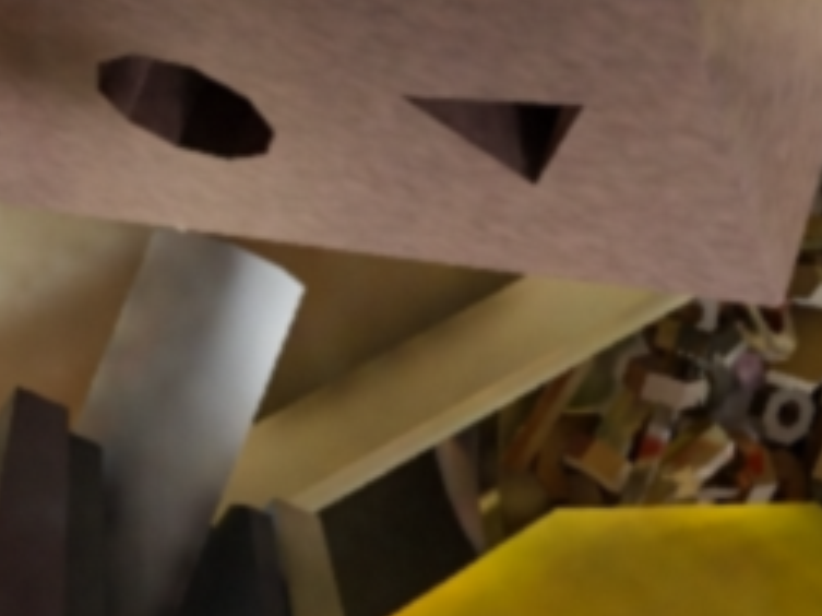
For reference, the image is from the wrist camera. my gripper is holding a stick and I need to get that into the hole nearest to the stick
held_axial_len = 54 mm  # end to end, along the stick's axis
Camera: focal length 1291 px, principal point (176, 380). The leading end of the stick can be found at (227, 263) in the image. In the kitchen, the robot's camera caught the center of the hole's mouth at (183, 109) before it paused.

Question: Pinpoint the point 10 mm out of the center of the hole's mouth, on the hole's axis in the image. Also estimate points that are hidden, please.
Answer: (136, 223)

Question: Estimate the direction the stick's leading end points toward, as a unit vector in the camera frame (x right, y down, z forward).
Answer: [0.37, -0.92, 0.13]

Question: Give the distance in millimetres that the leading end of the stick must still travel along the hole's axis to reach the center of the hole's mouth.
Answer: 10.6 mm

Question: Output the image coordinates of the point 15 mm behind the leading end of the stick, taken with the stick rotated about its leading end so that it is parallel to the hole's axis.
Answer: (155, 447)

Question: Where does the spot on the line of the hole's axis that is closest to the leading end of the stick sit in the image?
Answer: (134, 230)

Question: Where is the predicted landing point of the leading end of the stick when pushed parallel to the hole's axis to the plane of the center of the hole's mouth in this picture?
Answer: (276, 141)

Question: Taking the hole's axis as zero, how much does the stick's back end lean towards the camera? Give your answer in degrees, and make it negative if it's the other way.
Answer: -5

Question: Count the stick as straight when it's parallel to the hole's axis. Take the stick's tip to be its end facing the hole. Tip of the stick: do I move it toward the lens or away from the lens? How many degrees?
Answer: Away from the lens, 5°

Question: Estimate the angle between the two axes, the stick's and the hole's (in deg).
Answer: 5
